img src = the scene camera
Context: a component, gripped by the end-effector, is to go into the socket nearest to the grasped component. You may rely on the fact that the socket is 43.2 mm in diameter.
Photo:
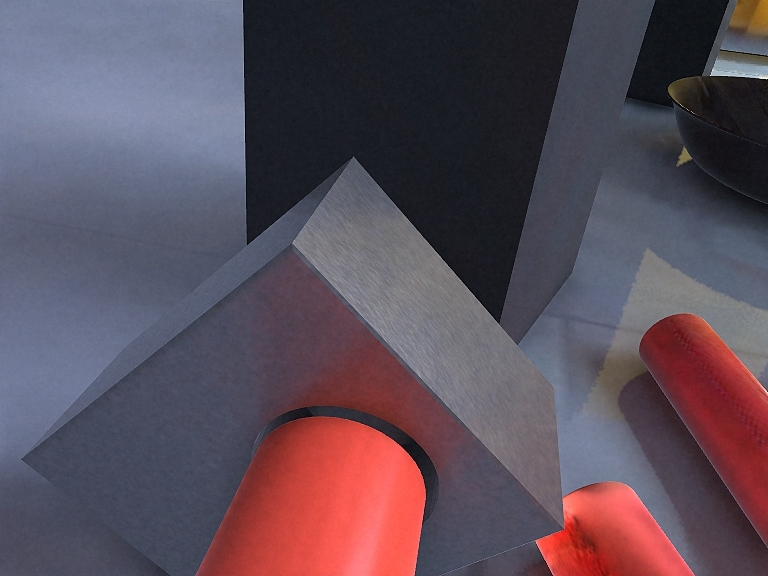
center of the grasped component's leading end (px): [339, 481]
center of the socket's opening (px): [343, 478]
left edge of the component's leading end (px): [256, 454]
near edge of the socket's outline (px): [365, 410]
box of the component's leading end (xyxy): [255, 413, 426, 540]
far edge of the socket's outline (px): [325, 536]
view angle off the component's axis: 49°
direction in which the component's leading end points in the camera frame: [0.18, -0.48, 0.86]
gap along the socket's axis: 3.3 mm
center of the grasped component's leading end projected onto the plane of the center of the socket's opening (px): [343, 469]
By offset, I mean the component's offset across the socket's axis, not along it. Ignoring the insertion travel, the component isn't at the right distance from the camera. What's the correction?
Move it farther from the camera.
